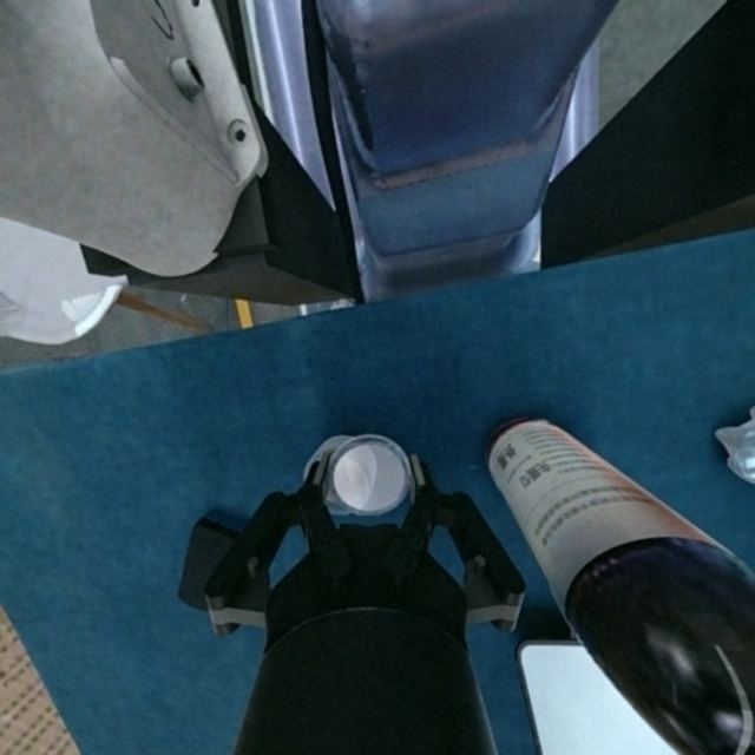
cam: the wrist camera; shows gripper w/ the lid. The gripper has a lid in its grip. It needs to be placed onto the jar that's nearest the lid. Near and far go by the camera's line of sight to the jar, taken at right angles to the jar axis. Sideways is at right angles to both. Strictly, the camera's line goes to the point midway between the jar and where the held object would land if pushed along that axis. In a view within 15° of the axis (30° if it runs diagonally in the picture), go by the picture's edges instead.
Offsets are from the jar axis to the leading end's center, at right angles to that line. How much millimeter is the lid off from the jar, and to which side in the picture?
21.0 mm to the right
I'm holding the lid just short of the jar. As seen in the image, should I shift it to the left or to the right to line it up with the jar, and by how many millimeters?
To the left, 21.0 mm
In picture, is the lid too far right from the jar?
Yes
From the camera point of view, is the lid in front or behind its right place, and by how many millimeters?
In front, 29.8 mm
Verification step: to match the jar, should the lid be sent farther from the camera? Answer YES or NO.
YES
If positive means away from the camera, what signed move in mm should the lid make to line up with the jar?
+29.8 mm
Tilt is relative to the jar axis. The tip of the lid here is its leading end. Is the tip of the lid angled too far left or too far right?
Too far left
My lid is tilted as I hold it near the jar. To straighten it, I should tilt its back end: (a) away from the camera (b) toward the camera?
a
